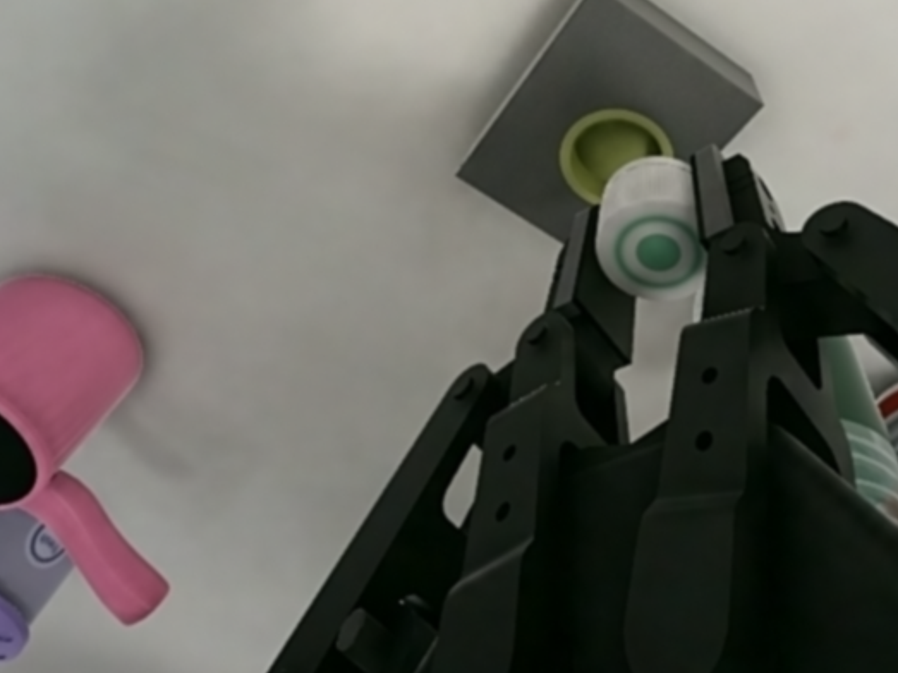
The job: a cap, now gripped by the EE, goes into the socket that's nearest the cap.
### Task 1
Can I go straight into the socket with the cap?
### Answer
No. Move the cap 13 mm to the left and 11 mm further from the camera. Then slide it straight in.
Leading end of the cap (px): (658, 205)
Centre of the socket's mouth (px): (616, 160)
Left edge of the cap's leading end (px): (602, 201)
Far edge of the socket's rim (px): (614, 200)
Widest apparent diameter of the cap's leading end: 112 px
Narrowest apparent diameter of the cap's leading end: 95 px
